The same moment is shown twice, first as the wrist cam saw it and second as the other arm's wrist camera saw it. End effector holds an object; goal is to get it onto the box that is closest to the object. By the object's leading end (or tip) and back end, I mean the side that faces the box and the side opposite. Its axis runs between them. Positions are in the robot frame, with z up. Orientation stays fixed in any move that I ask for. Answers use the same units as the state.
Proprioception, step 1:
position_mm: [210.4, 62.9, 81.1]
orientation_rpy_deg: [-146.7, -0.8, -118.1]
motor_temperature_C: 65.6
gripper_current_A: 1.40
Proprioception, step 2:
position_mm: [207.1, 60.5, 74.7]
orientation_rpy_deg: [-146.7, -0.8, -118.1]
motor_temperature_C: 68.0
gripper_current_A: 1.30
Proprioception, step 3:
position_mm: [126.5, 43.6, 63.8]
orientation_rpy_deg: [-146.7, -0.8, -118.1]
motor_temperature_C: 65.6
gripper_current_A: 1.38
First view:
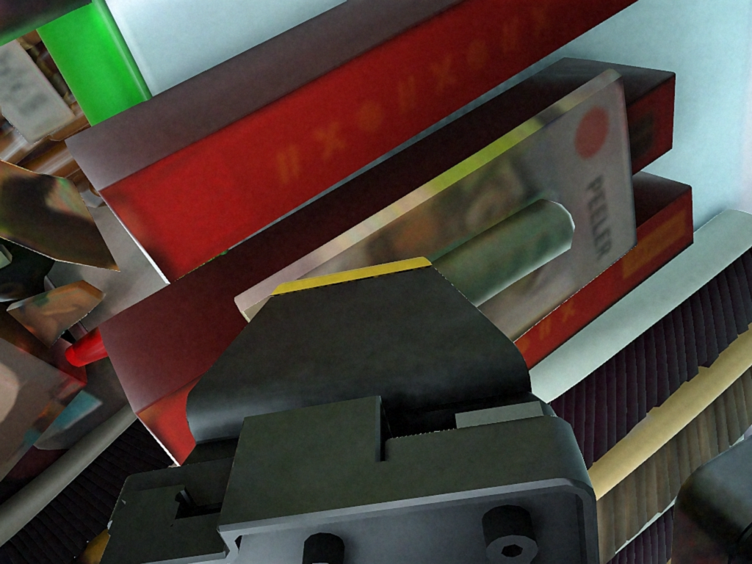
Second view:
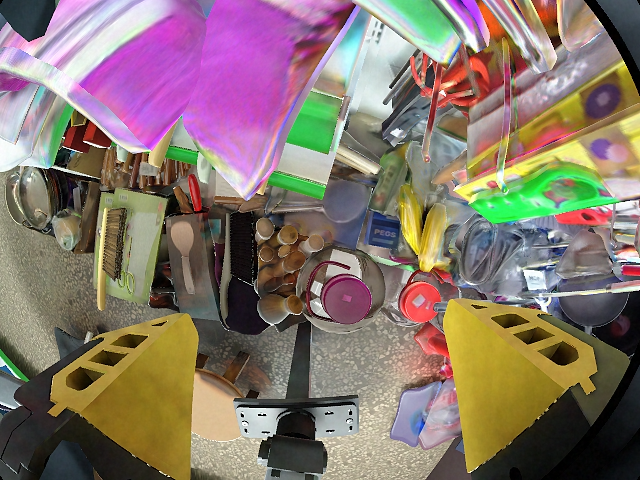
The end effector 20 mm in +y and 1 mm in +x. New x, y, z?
[127.5, 63.6, 63.8]
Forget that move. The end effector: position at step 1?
[210.4, 62.9, 81.1]
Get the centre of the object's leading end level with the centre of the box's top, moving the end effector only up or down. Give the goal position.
[126.5, 43.6, 60.7]
